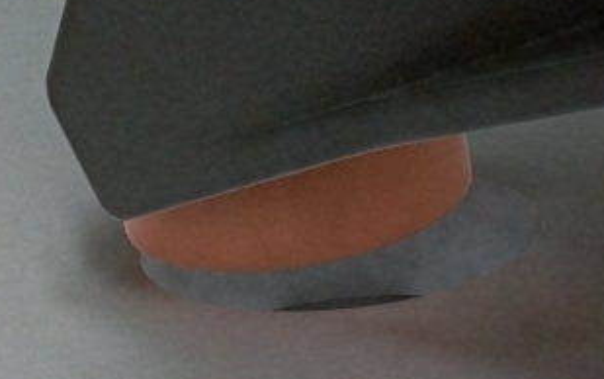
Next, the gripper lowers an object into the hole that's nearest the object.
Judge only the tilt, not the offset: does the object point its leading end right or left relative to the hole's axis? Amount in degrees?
3 degrees right
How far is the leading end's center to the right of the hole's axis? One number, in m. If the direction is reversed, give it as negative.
-0.003
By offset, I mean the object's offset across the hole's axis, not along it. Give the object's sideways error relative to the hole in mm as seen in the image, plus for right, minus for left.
-3 mm
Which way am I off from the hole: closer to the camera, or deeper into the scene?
Deeper into the scene.
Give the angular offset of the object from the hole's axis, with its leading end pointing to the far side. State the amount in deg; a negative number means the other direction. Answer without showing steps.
1
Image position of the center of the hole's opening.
[339, 238]
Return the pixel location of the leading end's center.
[298, 202]
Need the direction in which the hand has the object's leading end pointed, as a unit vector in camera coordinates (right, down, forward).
[0.18, 0.91, 0.38]
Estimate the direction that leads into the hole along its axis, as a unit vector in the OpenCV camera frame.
[0.12, 0.93, 0.36]
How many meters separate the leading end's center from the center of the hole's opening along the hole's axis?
0.003 m
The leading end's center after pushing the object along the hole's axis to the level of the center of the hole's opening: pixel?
[301, 236]
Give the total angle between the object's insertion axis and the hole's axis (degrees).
4
